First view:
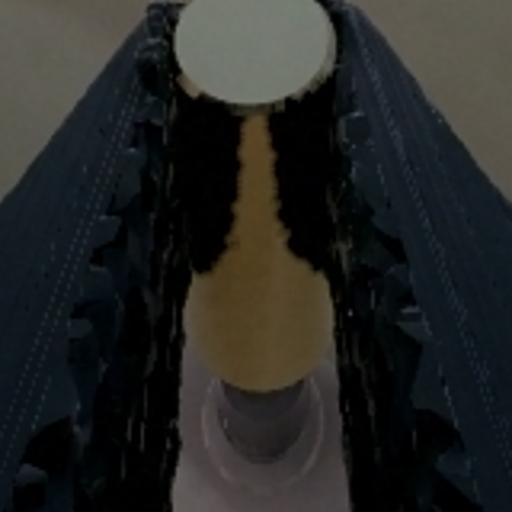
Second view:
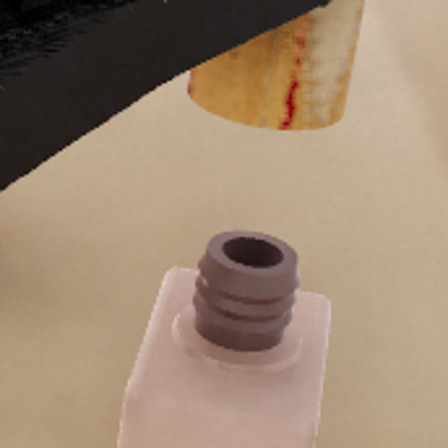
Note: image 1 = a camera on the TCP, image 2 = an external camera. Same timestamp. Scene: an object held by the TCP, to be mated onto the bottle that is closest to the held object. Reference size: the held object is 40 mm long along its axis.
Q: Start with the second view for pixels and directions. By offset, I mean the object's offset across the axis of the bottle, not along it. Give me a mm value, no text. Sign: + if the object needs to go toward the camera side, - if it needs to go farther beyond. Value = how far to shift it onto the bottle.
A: -1.3
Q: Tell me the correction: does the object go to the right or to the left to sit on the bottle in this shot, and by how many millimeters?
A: To the right, 1.6 millimeters
